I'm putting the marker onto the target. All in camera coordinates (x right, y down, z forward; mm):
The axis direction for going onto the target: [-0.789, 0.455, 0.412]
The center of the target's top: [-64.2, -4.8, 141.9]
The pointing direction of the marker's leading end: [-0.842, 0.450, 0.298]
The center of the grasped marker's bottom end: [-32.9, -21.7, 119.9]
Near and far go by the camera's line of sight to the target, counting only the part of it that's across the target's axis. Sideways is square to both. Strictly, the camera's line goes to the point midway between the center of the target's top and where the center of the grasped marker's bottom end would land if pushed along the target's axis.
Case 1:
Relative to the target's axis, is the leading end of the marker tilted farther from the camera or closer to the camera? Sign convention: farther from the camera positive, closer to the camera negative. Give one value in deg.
-6
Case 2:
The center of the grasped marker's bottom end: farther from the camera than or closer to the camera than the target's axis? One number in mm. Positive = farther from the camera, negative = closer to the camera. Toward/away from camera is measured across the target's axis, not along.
-5
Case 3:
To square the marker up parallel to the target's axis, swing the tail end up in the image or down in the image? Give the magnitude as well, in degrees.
Up, 4 degrees
